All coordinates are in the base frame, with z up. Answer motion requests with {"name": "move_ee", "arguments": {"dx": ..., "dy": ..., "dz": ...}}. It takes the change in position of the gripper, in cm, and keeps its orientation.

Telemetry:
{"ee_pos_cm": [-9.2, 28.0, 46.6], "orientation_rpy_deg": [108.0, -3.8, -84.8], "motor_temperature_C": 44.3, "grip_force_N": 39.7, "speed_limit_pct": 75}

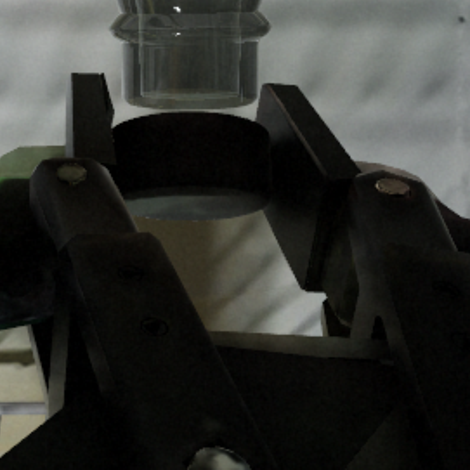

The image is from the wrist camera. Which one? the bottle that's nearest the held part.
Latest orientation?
[108.0, -3.8, -84.8]

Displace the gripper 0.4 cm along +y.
{"name": "move_ee", "arguments": {"dx": 0.0, "dy": 0.4, "dz": 0.0}}
